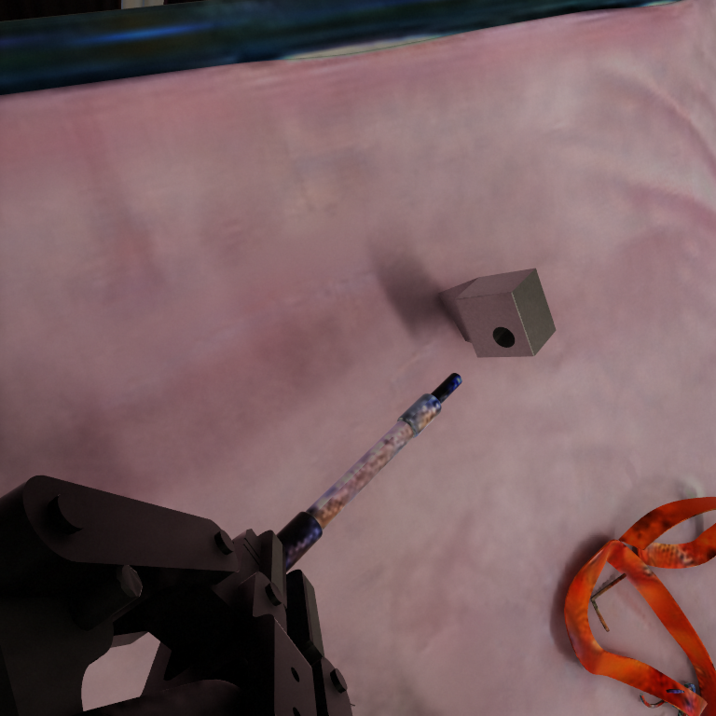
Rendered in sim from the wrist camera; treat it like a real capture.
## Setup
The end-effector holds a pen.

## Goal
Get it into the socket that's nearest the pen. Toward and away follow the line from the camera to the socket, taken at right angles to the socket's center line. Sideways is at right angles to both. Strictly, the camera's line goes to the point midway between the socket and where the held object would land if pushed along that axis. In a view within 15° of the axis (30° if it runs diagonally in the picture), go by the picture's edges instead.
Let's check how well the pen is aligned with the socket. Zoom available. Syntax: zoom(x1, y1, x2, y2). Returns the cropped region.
zoom(400, 300, 530, 430)
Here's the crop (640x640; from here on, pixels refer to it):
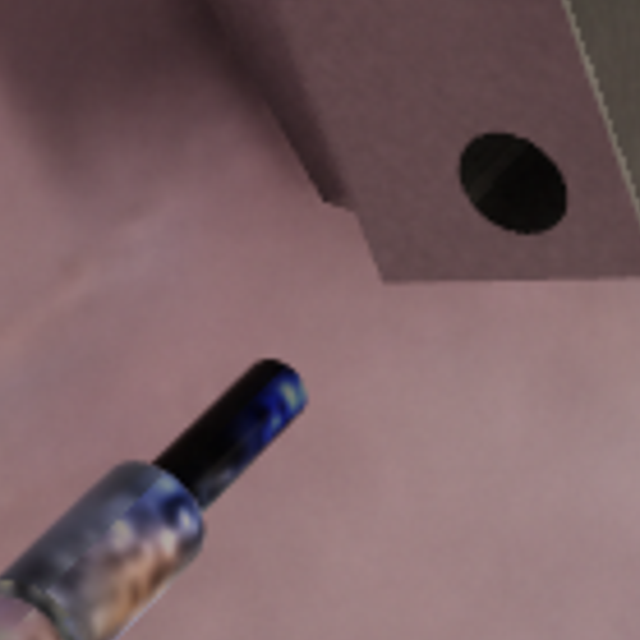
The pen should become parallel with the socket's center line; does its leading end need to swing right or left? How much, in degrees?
1° left
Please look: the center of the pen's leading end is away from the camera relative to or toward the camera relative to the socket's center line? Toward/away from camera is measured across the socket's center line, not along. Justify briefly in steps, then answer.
Leading end at (282, 382), socket at (512, 183)
Gap along the axis ≈ 34.3 mm
Pushed straight in, it lands at (473, 181)
Its miss has a component of 24.0 px away from the camera
Scale that way ≈ 7.93 px/mm
Offset = 24.0 / 7.93 = 3.0 mm
Final answer: away
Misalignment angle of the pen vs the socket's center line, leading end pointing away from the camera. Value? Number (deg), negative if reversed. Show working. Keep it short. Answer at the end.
If it were straight, the pen would be seen about 49° from end-on
It's seen about 49° from end-on
Its rear end leans 49 - 49 = 0°
Final answer: 0
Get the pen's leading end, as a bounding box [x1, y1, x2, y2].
[253, 353, 313, 411]
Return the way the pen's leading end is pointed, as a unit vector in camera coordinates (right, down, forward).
[0.64, -0.51, 0.57]
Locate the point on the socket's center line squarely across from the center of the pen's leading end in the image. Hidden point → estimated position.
(322, 387)
